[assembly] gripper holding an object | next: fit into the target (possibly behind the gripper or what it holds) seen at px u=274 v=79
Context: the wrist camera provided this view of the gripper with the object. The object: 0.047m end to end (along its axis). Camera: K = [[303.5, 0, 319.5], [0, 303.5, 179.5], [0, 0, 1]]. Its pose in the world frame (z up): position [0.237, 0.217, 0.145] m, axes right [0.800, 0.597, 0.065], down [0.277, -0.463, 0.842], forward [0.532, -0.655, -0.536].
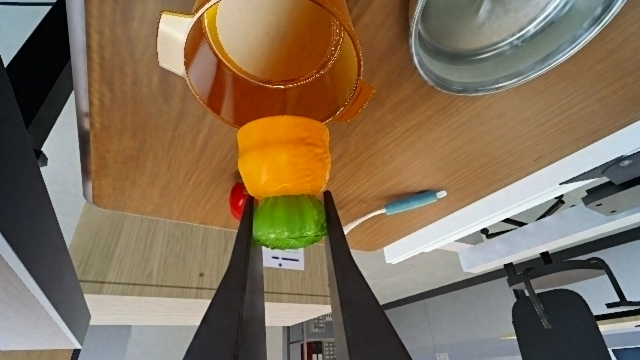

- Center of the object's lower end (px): (284, 134)
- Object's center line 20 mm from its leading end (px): (286, 180)
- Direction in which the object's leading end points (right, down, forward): [-0.07, -0.97, 0.25]
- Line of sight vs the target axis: 39 deg
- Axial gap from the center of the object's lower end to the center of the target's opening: 34 mm
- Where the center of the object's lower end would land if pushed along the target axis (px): (283, 79)
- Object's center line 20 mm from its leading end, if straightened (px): (284, 174)
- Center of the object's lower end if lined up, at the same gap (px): (273, 134)

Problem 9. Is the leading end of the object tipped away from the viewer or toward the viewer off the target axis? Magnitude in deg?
18 deg toward

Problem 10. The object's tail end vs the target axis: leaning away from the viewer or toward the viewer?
Away

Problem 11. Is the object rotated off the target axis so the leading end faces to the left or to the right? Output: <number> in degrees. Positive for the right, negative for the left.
-3

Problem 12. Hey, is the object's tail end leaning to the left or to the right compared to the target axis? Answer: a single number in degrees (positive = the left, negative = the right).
-3

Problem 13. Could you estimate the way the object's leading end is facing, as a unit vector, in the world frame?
[-0.19, 0.24, -0.95]

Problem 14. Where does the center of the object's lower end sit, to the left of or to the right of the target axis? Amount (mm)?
4 mm right

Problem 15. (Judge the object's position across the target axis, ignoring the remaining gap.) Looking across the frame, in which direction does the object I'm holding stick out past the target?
To the right.

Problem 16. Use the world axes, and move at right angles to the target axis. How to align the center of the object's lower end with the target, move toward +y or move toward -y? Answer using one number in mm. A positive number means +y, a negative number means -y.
-2

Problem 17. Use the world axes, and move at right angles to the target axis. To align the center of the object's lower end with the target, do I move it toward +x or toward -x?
-x

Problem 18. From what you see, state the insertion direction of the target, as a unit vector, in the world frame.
[0.00, 0.00, -1.00]
